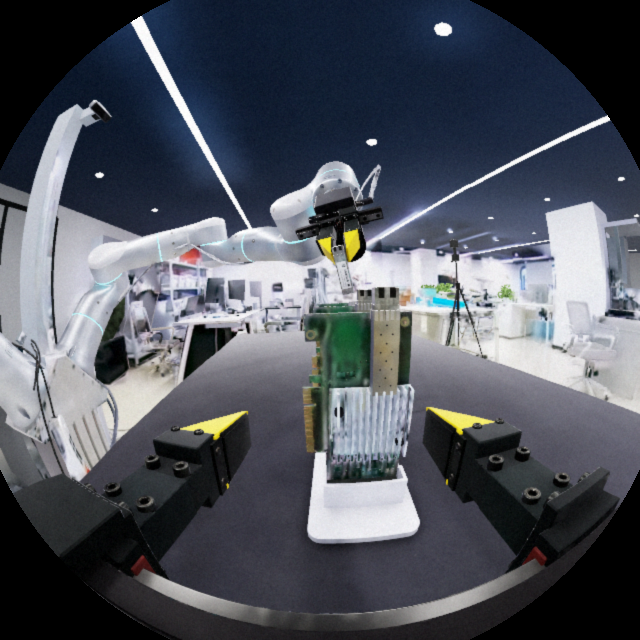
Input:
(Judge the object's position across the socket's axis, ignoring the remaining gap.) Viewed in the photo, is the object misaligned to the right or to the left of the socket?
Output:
Left

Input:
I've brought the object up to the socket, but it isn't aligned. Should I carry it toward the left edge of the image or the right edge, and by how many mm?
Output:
The right edge, 8 mm

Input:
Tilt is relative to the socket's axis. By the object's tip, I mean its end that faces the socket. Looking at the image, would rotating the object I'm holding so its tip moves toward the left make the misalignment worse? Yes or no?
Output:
No

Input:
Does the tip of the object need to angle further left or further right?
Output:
Further left

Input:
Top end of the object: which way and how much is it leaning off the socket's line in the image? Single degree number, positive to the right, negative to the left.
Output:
-11°
